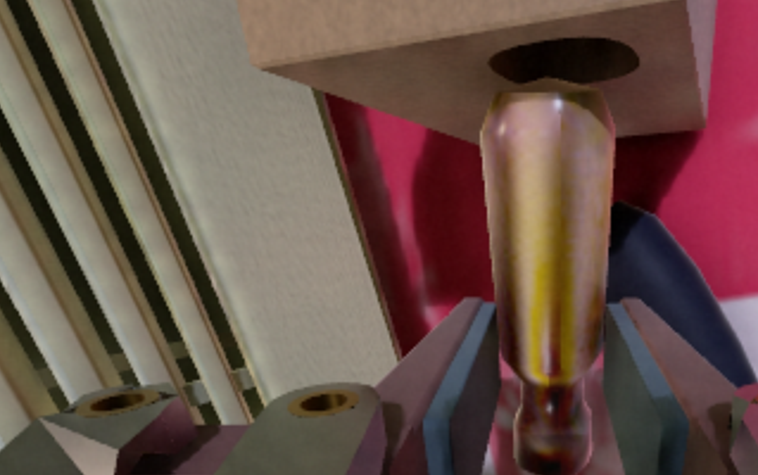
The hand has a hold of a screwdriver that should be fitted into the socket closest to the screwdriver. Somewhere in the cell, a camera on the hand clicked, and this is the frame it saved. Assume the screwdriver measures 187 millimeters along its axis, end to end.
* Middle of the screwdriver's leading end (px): (547, 77)
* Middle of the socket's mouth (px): (565, 65)
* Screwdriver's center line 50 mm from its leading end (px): (552, 351)
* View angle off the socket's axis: 76°
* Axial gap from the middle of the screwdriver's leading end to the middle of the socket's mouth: 1.1 mm
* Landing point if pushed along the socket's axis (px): (547, 69)
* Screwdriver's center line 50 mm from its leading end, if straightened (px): (554, 370)
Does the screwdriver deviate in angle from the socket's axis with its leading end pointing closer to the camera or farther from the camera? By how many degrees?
Closer, 13°
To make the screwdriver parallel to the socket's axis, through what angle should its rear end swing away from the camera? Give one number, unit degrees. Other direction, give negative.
-13
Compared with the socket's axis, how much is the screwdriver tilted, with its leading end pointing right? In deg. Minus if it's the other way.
1
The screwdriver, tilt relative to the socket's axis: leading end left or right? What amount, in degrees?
Right, 1°
